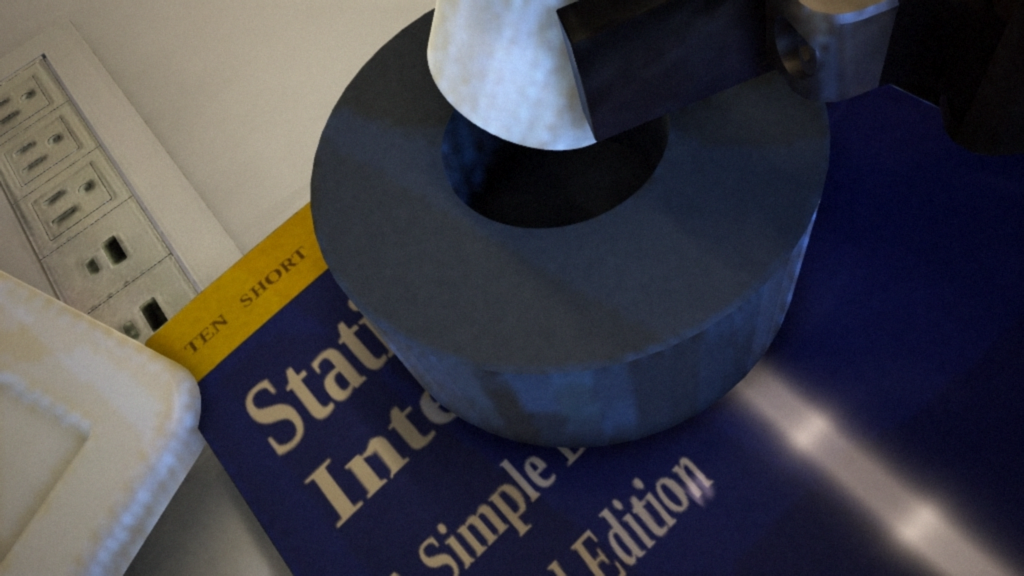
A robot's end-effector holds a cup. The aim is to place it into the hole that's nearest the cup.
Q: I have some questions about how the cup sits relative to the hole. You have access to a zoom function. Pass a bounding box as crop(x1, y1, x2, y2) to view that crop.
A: crop(290, 0, 740, 450)
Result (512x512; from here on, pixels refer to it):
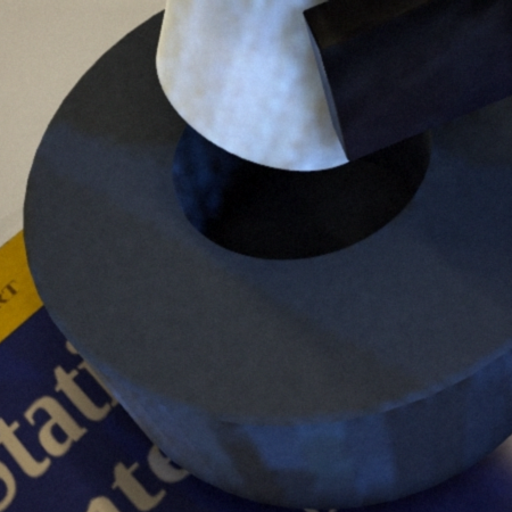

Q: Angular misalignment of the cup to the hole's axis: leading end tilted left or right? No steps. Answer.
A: Left

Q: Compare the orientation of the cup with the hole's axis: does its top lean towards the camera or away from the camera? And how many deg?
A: Away, 1.1°

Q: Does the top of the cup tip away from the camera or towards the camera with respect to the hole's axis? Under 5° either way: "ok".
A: ok

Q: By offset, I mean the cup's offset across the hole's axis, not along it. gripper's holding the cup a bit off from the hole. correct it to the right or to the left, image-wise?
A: to the right

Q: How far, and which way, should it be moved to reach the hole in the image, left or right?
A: 2 mm right

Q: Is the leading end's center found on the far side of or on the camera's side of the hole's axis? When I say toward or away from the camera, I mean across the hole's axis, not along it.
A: Far side

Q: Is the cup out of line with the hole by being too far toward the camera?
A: No
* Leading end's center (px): x=269, y=88
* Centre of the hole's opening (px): x=298, y=150
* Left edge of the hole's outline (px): x=172, y=182
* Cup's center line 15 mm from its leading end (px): x=300, y=9
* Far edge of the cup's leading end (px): x=251, y=14
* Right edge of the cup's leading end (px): x=373, y=103
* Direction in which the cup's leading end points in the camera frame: [-0.29, 0.54, 0.79]
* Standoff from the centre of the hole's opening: 12 mm
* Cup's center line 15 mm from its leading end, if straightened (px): x=251, y=13
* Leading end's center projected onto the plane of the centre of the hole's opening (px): x=281, y=139
